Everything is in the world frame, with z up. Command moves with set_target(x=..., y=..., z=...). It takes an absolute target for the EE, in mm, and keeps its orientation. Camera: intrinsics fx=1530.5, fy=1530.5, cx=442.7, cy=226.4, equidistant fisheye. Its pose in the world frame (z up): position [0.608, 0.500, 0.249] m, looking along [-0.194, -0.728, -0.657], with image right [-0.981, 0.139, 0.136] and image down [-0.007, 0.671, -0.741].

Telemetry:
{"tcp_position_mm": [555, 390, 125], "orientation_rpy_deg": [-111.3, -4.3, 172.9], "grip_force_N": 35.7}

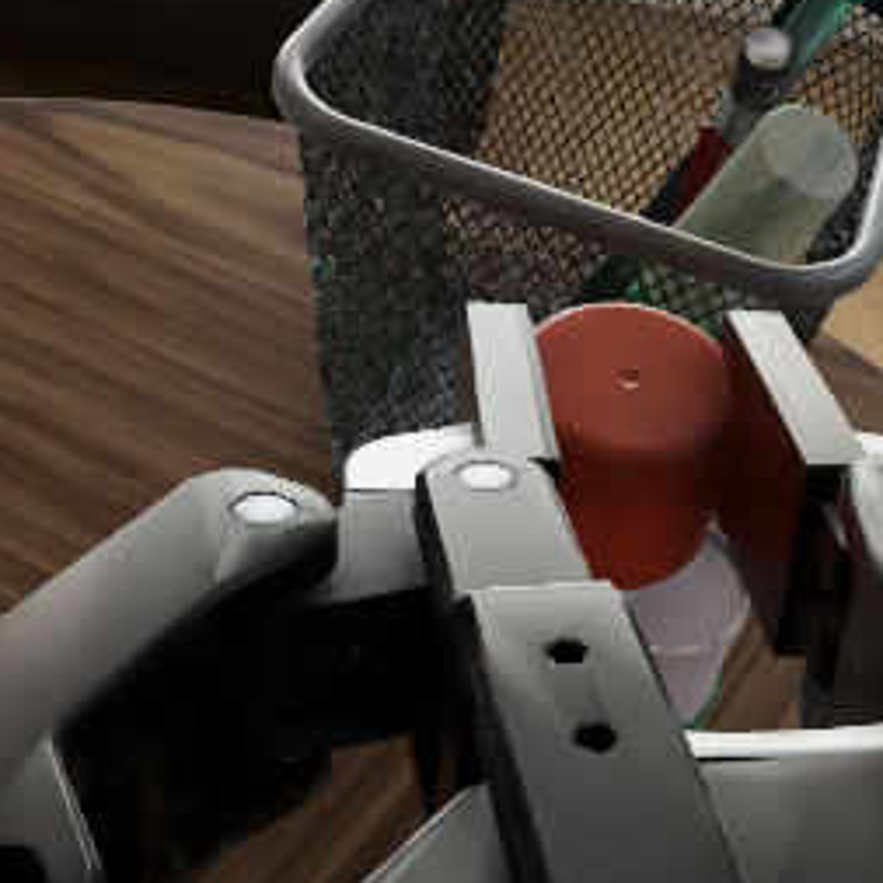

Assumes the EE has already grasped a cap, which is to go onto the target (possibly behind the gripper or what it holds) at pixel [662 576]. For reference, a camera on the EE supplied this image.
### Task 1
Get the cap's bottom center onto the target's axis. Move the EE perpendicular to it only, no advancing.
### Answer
set_target(x=545, y=393, z=125)
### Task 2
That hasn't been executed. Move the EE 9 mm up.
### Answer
set_target(x=555, y=390, z=134)
